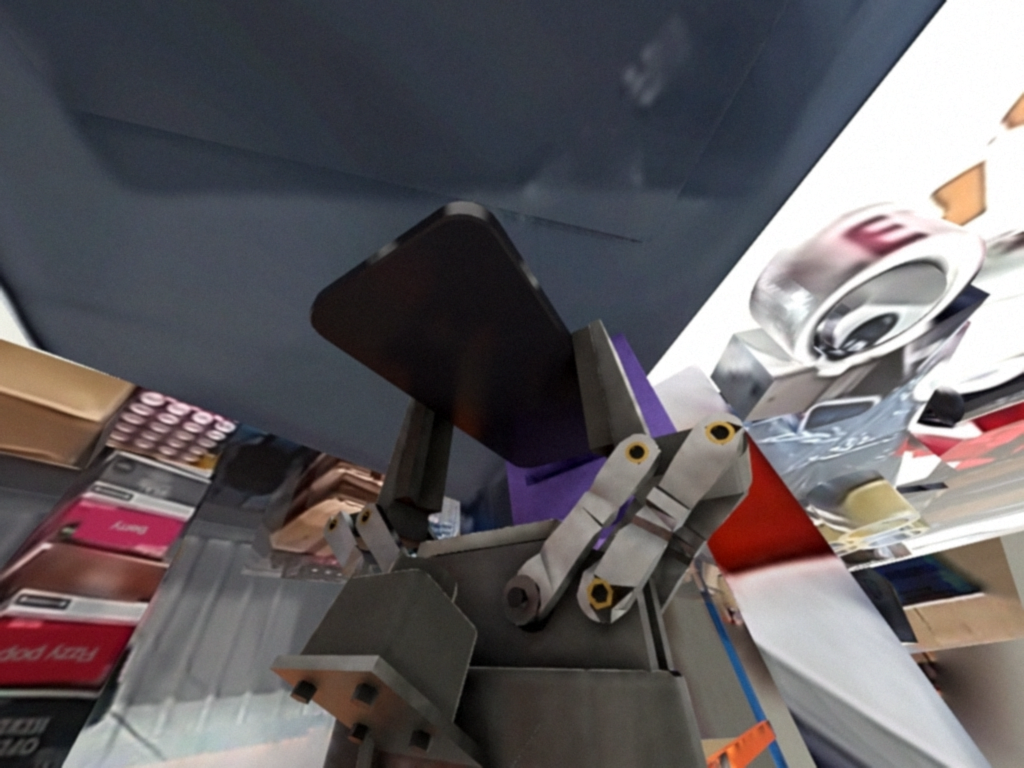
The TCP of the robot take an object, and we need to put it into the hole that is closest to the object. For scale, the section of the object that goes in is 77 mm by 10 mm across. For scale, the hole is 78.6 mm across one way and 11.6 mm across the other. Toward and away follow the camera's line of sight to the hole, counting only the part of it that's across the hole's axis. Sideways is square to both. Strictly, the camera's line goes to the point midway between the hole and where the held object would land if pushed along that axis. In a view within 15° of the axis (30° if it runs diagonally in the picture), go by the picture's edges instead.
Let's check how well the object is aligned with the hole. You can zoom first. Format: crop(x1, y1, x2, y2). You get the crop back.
crop(290, 80, 750, 540)
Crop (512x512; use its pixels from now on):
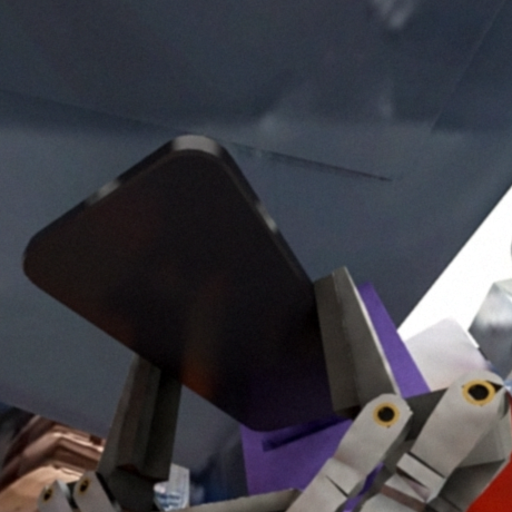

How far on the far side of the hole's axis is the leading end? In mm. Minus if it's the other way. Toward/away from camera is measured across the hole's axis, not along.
0.3

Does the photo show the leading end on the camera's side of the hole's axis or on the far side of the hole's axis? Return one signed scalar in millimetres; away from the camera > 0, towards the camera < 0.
0.3

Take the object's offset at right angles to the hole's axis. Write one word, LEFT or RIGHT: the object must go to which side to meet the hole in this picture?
LEFT

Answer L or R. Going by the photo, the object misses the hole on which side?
R

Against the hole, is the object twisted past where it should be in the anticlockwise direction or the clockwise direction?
clockwise

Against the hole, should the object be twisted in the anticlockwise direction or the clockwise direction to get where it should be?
anticlockwise

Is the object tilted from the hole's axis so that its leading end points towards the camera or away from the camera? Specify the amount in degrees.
away, 2°

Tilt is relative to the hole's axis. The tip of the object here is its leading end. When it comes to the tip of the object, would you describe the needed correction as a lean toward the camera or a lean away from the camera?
Toward

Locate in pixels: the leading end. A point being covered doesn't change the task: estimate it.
[315, 413]

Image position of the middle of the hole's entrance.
[319, 421]

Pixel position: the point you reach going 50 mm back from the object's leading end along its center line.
[275, 374]

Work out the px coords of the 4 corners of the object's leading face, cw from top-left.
[265, 419], [368, 391], [372, 406], [266, 433]

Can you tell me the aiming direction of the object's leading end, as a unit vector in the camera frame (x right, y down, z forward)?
[0.51, 0.51, 0.69]

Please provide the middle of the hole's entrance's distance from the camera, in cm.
22.8 cm

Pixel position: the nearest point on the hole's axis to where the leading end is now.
[313, 415]

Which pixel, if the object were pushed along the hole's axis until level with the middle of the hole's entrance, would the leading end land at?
[320, 419]
